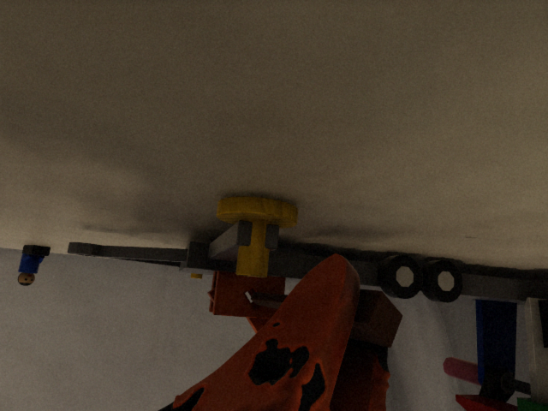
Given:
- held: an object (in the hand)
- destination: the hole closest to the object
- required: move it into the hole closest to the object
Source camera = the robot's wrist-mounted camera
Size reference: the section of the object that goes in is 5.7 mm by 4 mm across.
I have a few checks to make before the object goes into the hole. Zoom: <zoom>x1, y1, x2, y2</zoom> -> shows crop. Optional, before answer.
<zoom>190, 250, 290, 350</zoom>
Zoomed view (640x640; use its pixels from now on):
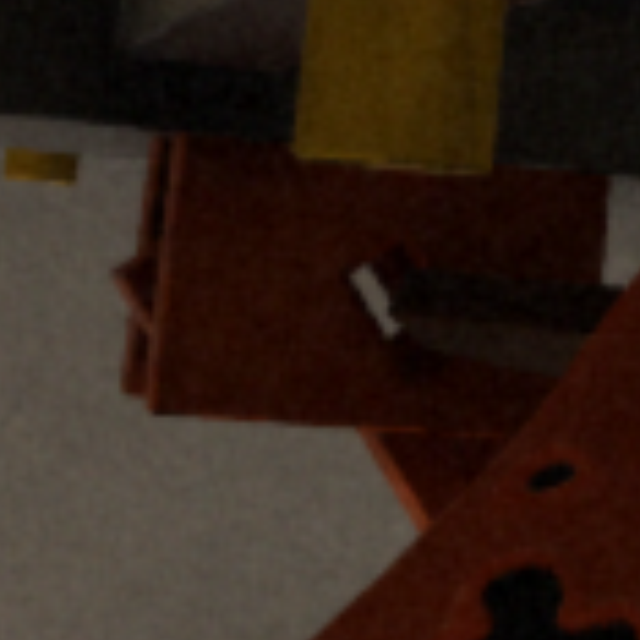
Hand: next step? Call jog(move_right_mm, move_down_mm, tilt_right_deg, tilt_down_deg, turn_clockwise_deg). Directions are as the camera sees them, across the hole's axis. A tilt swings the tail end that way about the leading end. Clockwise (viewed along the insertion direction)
jog(-0.2, 0.2, -22, -4, 20)
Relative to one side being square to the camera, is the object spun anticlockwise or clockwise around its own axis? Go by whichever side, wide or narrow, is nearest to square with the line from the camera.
Clockwise
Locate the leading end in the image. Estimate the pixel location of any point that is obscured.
(417, 307)
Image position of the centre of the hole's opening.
(408, 309)
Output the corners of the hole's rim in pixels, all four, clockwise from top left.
(349, 276), (403, 239), (466, 341), (412, 379)
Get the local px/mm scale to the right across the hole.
13.2
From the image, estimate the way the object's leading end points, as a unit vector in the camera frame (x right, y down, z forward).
[-0.61, 0.10, 0.78]
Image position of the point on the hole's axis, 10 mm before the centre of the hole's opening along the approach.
(439, 313)
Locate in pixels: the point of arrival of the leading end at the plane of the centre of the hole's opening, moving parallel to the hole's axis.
(411, 306)
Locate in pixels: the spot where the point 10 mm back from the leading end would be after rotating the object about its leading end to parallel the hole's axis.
(449, 312)
